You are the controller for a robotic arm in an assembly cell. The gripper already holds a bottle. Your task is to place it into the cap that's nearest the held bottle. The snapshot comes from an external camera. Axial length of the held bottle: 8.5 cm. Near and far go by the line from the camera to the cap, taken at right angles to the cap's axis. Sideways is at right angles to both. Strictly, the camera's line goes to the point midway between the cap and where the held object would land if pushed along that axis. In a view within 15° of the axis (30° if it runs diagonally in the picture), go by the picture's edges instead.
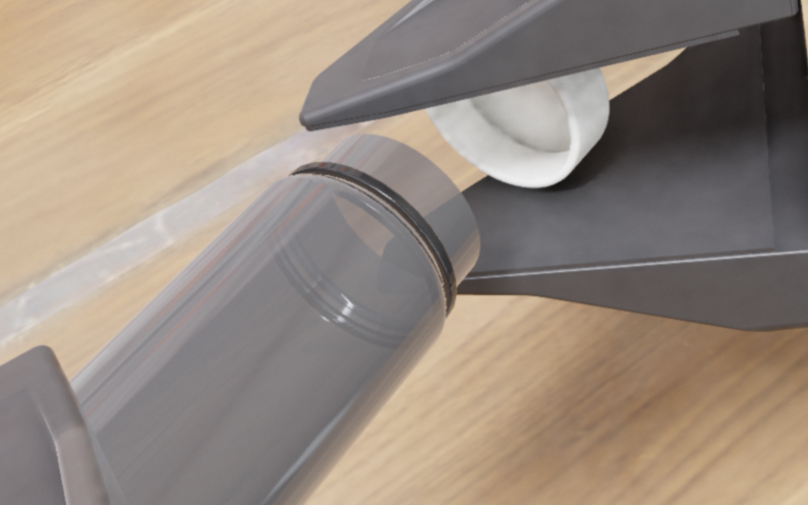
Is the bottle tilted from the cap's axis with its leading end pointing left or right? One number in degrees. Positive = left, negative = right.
+1

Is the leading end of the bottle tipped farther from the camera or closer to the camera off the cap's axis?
farther

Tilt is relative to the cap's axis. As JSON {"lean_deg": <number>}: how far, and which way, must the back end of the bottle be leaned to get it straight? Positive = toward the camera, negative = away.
{"lean_deg": -5}

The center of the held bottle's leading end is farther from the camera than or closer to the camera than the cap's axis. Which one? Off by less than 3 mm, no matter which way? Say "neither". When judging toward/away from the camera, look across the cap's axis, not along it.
neither

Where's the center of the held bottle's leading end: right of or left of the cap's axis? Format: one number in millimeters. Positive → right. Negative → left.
+0.8

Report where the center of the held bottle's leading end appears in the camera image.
(402, 209)

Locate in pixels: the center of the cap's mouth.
(492, 109)

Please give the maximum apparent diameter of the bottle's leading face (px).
183

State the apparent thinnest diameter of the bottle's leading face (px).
105

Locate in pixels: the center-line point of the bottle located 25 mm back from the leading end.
(312, 307)

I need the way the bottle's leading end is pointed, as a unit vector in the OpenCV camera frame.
[0.54, -0.65, 0.54]

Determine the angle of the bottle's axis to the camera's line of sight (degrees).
55

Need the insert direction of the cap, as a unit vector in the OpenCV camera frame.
[0.59, -0.66, 0.46]

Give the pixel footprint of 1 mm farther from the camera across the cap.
3.4

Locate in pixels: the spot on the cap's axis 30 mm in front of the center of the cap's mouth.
(389, 215)

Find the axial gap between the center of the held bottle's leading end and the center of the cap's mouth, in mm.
28.5

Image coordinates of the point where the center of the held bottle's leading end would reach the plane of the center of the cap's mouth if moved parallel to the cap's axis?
(498, 109)
